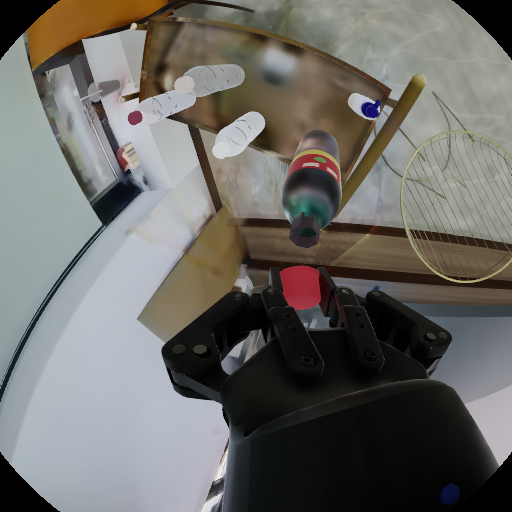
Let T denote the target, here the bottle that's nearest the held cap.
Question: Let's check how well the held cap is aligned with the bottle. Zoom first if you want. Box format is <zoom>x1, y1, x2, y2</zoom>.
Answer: <zoom>250, 210, 390, 350</zoom>
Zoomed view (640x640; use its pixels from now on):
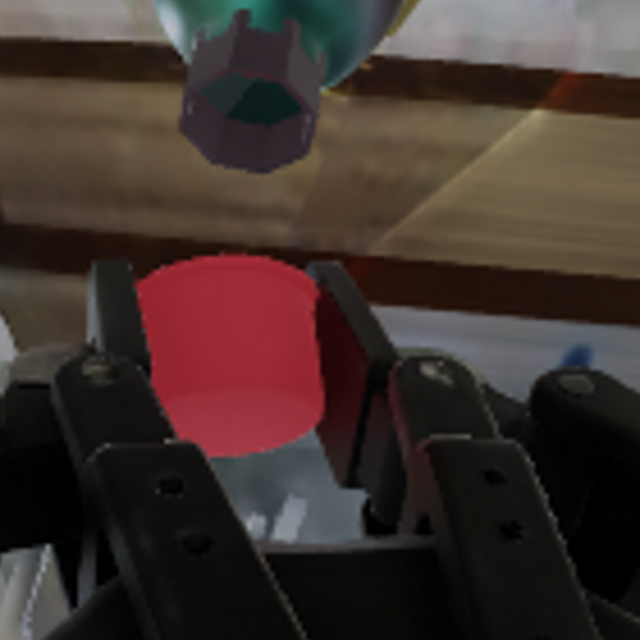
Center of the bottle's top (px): [246, 123]
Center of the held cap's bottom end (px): [220, 307]
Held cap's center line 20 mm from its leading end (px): [228, 419]
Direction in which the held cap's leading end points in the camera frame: [0.03, -0.82, 0.57]
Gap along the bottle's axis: 33.7 mm
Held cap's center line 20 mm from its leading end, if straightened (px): [199, 409]
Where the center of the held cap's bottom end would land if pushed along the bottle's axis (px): [247, 164]
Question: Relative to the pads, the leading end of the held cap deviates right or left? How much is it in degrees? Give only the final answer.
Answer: Left, 0.1 deg
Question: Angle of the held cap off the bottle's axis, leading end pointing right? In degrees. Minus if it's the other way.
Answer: -13.8
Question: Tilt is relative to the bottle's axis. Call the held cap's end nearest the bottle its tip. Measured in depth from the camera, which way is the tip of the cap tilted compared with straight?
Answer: Toward the camera
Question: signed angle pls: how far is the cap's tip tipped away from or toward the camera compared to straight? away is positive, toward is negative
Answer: -7.0°
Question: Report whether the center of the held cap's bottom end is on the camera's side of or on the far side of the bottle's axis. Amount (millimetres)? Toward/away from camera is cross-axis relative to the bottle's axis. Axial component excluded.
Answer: Far side, 10.0 mm
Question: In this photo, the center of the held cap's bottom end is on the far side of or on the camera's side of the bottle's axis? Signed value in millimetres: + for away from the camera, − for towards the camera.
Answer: 10.0
